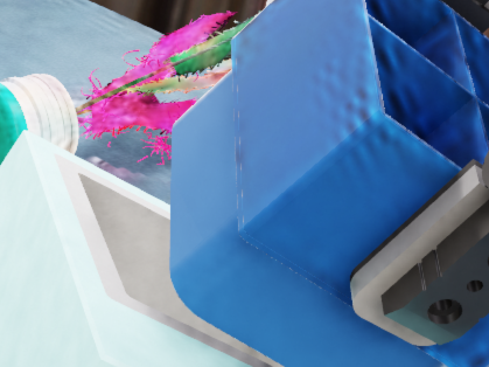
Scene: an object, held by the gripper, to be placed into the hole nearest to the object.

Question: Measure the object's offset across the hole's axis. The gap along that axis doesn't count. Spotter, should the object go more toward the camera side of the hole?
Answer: No
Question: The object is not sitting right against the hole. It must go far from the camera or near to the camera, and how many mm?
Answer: Far from the camera, by 13.4 mm.
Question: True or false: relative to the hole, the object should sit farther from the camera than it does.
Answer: True
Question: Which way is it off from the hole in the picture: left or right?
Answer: Right
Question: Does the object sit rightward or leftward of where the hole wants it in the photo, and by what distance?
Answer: Rightward, 6.9 mm
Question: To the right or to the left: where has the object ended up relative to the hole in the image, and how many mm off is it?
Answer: To the right, 6.9 mm
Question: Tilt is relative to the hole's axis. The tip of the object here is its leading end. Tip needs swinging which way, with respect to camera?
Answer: Toward the camera.
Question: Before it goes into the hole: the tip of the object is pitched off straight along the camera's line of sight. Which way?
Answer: Away from the lens
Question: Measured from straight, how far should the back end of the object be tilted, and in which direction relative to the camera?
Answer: 18°, away from the camera
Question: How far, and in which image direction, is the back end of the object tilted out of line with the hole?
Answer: 14° to the right
